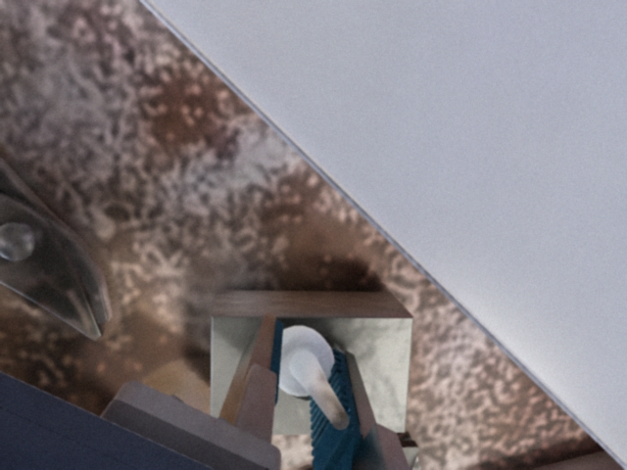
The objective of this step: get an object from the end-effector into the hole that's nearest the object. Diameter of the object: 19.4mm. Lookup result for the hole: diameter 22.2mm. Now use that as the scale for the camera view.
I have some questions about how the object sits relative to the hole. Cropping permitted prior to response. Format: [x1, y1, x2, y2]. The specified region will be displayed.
[160, 230, 400, 470]
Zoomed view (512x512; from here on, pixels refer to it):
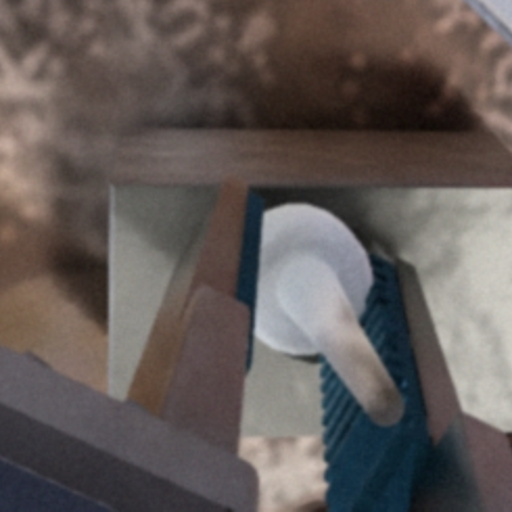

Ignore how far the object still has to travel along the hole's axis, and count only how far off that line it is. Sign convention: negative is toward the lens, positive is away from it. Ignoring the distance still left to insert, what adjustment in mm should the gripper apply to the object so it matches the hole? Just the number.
6.4

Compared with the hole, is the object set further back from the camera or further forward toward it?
Further forward

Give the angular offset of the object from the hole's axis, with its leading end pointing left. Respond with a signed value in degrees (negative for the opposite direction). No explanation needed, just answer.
5

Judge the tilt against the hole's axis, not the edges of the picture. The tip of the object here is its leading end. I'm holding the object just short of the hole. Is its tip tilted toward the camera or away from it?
Away from the camera.

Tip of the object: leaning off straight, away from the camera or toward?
Away
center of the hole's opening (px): (325, 295)
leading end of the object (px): (294, 268)
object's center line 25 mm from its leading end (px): (316, 302)
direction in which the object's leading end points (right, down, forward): [-0.14, 0.06, 0.99]
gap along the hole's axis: 2.3 mm
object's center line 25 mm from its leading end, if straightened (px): (309, 345)
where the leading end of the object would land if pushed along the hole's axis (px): (293, 262)
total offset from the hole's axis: 7.4 mm
